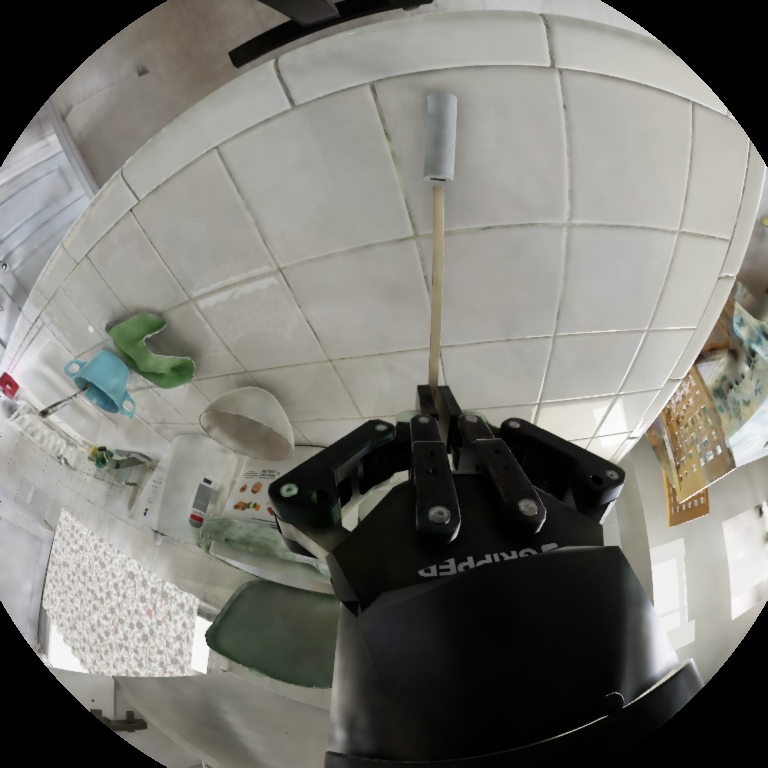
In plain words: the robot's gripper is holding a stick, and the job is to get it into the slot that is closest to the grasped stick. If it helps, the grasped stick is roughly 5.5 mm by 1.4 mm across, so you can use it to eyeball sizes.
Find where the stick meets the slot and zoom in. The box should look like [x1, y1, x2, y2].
[400, 160, 500, 260]
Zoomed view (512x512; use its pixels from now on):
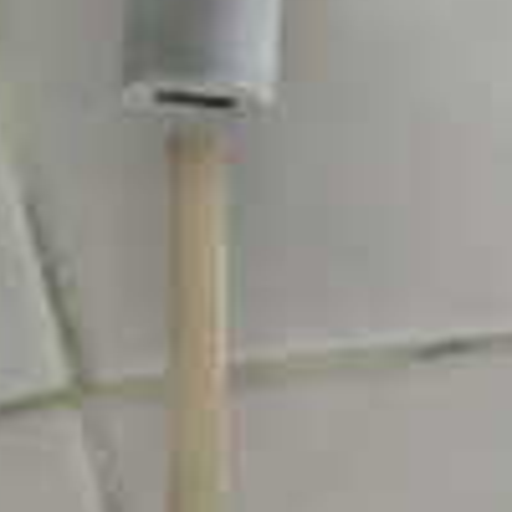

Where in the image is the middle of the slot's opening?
(194, 99)

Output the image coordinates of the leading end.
(194, 137)

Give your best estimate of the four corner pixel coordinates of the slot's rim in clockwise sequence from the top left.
(155, 90), (238, 100), (233, 109), (152, 100)

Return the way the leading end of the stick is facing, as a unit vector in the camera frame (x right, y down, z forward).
[0.00, -0.94, -0.35]

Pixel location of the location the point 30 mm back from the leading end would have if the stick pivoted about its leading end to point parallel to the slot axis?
(171, 419)

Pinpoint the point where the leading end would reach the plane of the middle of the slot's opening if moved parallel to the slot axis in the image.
(196, 109)

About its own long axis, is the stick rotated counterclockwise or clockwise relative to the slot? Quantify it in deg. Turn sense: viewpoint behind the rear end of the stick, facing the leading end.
Unclear from this view: somewhere between 30 degrees clockwise and 13 degrees counterclockwise. A closer look or another angle would help.

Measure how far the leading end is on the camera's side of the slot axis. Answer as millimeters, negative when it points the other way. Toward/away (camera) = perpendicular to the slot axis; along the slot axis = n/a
-3.6

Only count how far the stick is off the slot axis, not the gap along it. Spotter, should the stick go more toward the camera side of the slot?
Yes

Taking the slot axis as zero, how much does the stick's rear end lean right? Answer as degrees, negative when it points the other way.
4

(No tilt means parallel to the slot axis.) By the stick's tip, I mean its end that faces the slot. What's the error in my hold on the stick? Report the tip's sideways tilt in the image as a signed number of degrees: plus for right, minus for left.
-4°
